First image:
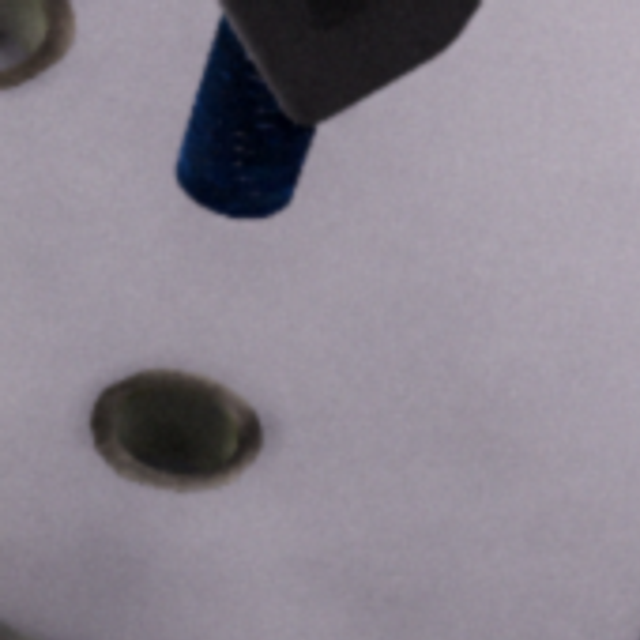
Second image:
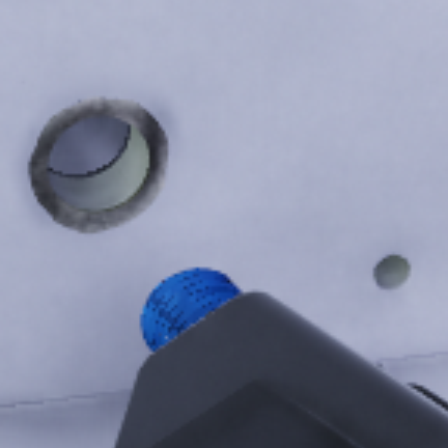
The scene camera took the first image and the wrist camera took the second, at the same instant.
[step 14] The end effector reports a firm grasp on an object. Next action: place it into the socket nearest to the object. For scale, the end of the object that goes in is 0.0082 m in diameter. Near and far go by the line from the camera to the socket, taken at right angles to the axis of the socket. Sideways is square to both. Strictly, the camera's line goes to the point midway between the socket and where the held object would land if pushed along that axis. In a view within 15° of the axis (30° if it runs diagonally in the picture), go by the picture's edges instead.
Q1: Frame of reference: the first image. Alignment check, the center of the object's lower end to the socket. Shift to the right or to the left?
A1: left
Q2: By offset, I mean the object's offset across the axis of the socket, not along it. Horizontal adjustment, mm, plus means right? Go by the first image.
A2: -0.6 mm
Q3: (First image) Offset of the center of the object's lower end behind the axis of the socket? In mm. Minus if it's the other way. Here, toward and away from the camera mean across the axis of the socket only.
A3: -1.6
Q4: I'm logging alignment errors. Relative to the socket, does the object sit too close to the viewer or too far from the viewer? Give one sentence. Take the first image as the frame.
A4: It sits too close to the viewer.
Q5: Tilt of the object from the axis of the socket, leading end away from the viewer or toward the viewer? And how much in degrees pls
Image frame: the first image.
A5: 1.8° toward
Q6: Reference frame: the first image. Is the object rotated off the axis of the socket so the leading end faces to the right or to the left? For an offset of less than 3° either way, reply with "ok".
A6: left
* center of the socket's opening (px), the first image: (176, 429)
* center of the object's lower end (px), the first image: (234, 181)
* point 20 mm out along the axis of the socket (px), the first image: (210, 251)
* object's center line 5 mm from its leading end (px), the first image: (250, 129)
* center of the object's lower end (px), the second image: (189, 313)
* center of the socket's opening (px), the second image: (99, 165)
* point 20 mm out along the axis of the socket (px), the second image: (149, 254)
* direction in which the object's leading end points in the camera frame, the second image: [-0.40, -0.30, 0.87]
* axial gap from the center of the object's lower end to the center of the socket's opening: 28.9 mm
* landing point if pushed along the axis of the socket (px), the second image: (112, 177)
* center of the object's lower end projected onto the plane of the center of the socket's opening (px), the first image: (182, 446)
